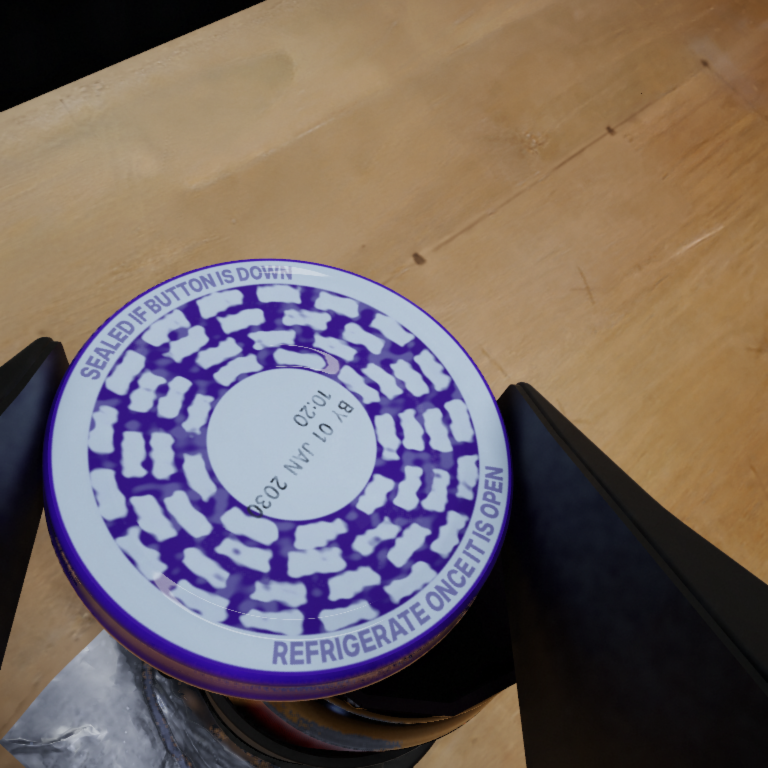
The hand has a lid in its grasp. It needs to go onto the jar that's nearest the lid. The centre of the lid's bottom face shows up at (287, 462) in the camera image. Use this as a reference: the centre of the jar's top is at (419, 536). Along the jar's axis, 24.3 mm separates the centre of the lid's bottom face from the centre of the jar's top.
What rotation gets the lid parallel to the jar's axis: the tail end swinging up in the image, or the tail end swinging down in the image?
Down

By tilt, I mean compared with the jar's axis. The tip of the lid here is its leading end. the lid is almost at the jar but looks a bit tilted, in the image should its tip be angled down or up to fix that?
its tip should be angled up.

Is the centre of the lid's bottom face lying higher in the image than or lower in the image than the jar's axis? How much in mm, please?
4.0 mm higher

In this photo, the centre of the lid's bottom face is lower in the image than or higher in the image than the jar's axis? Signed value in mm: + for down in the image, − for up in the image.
-4.0

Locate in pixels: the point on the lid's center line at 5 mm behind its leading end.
(291, 447)

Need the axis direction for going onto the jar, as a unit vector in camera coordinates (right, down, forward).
[-0.22, 0.40, 0.89]

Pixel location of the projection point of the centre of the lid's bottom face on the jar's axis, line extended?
(460, 499)

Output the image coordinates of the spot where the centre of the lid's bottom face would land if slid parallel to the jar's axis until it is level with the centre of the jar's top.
(272, 505)

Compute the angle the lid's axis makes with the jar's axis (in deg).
7
